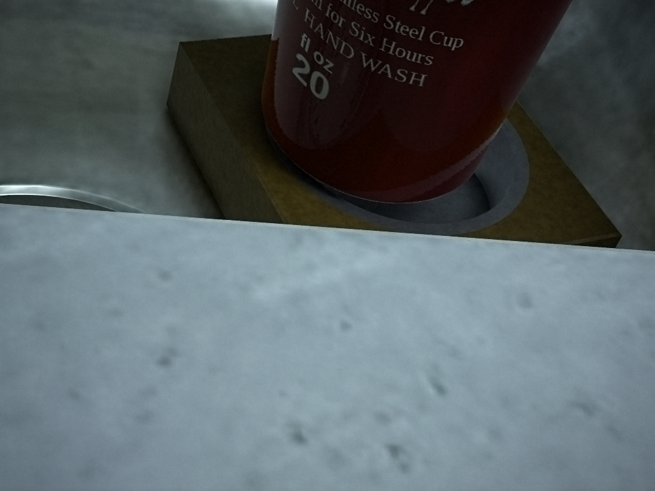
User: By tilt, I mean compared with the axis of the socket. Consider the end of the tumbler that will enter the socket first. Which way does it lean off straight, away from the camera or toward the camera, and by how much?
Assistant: Away from the camera, 5°

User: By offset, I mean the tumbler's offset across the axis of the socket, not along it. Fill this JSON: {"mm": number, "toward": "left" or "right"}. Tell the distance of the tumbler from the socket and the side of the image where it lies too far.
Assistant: {"mm": 9.1, "toward": "left"}

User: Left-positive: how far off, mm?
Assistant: 9.1 mm

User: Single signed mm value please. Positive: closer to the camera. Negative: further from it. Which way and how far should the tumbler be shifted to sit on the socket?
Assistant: -2.9

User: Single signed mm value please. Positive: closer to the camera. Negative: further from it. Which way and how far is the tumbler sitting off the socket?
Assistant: 2.9

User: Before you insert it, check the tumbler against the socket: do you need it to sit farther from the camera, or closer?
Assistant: Farther
